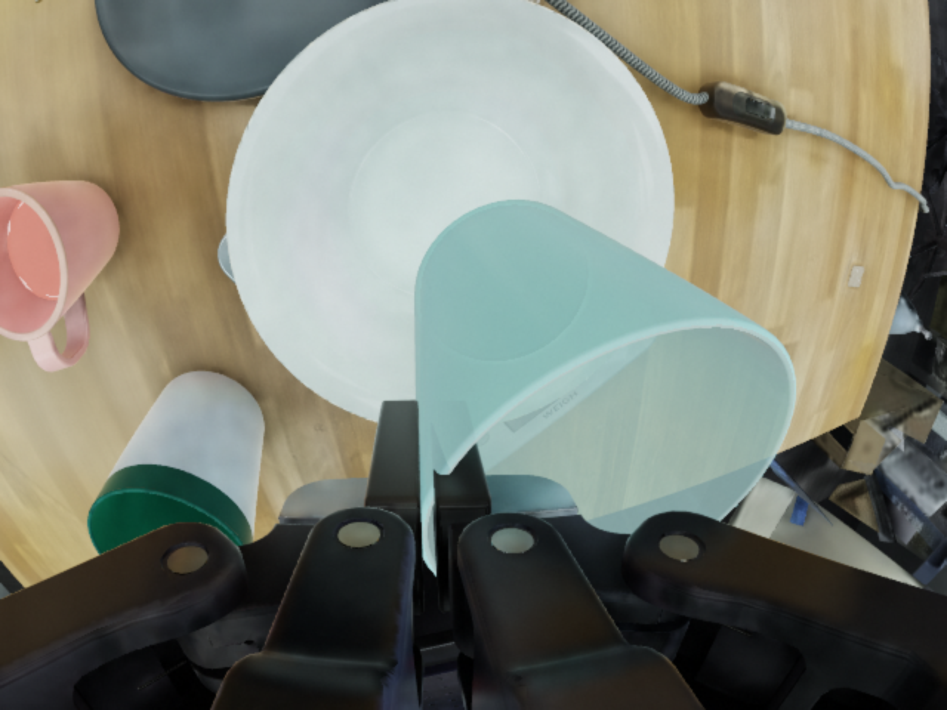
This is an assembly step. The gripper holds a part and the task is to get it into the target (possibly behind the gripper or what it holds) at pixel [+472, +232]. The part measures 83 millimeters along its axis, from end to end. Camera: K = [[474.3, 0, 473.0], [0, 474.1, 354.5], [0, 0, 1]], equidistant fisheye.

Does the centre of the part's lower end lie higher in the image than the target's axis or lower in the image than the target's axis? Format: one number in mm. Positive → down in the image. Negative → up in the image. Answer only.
13.8

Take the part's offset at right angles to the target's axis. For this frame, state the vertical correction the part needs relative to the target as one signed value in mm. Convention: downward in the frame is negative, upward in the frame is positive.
+13.8 mm

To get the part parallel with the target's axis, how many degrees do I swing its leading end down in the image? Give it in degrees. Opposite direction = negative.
8

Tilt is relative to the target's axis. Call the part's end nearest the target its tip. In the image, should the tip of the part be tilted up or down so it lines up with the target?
down

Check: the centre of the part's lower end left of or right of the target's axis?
right

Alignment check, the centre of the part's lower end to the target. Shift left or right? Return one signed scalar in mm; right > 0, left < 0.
-7.0

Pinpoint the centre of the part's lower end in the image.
(506, 286)

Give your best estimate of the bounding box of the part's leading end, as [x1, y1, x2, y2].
[414, 198, 590, 361]

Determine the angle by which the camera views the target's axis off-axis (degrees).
19

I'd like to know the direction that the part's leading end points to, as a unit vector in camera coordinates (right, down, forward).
[-0.23, -0.57, 0.79]

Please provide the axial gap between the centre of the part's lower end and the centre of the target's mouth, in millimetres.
16.6

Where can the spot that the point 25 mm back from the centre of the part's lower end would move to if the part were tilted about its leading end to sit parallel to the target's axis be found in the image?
(534, 318)

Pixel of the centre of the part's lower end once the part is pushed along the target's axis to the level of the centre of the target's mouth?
(492, 270)
